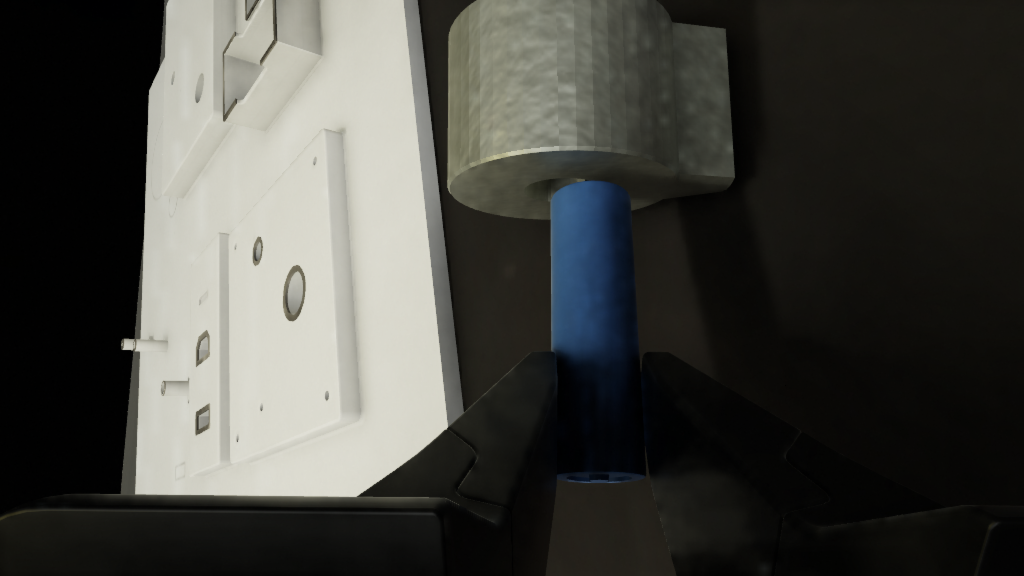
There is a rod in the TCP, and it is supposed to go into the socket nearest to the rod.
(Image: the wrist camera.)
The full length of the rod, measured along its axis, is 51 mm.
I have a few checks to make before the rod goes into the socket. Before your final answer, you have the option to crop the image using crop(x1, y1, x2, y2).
crop(400, 140, 790, 530)
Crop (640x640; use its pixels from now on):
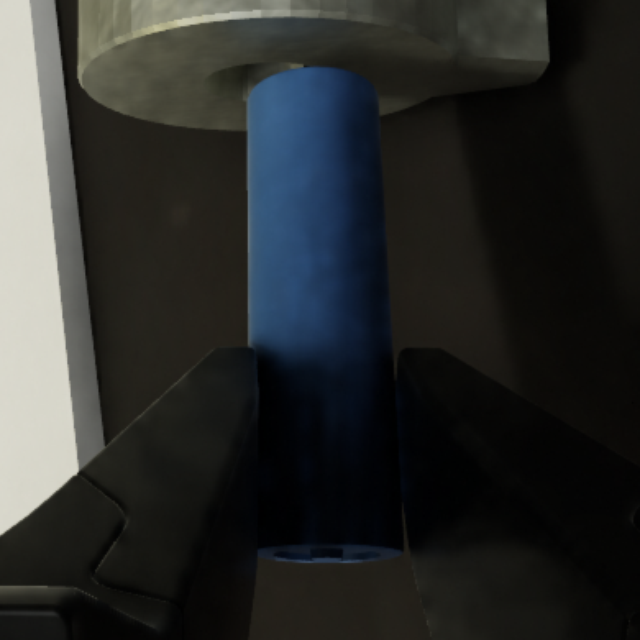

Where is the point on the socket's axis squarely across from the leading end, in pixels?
(267, 111)

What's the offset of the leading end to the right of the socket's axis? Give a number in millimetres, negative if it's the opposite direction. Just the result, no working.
5.2

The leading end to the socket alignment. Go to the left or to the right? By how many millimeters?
Left, 5.2 mm

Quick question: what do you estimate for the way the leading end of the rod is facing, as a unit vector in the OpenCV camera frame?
[0.01, -0.93, 0.37]

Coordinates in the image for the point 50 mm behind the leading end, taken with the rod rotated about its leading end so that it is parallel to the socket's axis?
(324, 553)

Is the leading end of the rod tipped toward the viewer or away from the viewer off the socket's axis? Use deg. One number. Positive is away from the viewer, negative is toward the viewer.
13.0

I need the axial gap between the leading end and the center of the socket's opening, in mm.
3.5 mm

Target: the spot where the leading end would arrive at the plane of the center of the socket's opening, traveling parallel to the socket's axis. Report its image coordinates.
(311, 61)

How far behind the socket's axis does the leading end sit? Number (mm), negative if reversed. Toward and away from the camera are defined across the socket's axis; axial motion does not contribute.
-7.4

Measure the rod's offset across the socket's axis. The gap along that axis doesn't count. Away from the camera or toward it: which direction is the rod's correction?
Away from the camera.

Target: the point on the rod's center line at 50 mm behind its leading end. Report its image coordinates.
(327, 554)

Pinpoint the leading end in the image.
(311, 92)

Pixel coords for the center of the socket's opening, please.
(266, 83)
